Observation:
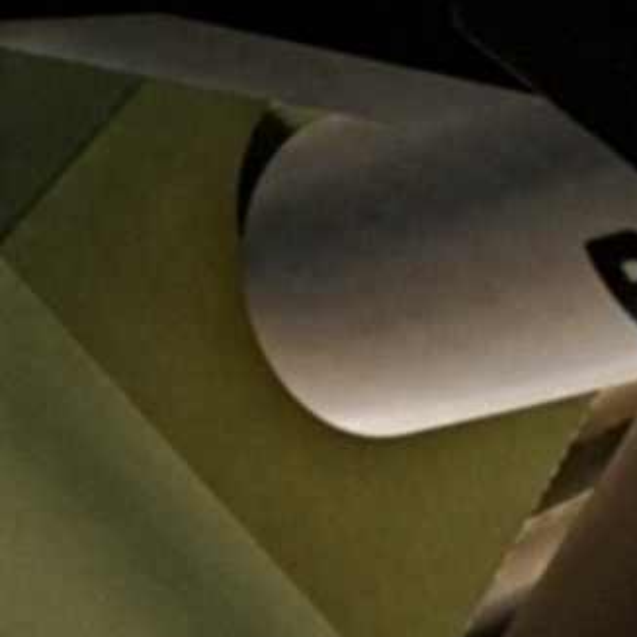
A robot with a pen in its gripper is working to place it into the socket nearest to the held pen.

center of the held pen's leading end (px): x=374, y=270
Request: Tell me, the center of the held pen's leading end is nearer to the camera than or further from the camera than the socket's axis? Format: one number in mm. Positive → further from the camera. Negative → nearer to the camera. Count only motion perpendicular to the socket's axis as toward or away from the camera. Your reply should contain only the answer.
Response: -8.1
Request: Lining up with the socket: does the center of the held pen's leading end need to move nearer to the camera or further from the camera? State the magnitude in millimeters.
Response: 8.1 mm further
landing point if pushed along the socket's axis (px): x=275, y=300
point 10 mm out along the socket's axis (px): x=484, y=185
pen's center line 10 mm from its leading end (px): x=499, y=232
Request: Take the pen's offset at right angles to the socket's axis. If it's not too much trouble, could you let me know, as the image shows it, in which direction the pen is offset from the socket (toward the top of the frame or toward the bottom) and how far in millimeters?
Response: Toward the bottom of the frame, 2.8 mm
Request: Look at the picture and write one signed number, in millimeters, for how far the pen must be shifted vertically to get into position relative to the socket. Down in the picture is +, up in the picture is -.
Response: -2.8 mm
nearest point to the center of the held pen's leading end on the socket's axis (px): x=463, y=191
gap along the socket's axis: 8.3 mm
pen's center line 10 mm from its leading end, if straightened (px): x=502, y=232
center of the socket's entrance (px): x=366, y=222
